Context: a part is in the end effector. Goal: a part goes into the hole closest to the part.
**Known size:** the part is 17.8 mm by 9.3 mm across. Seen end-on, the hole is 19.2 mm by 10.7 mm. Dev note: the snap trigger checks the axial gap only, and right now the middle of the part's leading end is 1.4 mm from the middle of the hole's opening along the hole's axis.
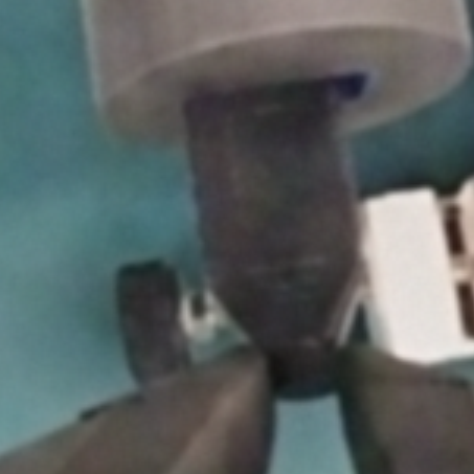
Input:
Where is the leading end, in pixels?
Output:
(257, 102)

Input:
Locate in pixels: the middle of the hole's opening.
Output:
(287, 96)

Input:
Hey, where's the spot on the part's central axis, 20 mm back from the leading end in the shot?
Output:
(284, 263)

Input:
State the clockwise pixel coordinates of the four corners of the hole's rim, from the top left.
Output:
(206, 93), (371, 70), (362, 99), (208, 120)

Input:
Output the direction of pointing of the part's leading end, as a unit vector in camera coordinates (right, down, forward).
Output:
[-0.16, -0.90, 0.41]

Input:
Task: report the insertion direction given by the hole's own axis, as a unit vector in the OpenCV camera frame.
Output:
[-0.16, -0.96, 0.23]

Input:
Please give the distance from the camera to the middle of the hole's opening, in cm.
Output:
15.5 cm

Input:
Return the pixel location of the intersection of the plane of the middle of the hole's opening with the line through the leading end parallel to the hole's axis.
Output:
(255, 91)

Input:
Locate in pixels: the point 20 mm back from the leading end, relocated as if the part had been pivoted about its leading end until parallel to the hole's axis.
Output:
(285, 272)

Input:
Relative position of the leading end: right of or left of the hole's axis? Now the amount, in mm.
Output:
3.5 mm left

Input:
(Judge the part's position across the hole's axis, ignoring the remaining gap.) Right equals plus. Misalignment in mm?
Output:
-3.5 mm

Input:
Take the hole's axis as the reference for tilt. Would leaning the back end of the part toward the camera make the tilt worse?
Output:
Yes

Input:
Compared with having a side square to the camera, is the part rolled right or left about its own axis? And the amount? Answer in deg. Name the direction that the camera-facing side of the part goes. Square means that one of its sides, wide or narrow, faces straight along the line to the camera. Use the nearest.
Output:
2 degrees right

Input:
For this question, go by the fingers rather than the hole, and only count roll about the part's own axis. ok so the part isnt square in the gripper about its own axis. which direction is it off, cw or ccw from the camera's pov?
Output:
cw

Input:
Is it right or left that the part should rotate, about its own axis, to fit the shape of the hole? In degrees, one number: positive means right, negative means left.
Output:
+2

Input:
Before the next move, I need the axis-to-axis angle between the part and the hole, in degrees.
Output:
11
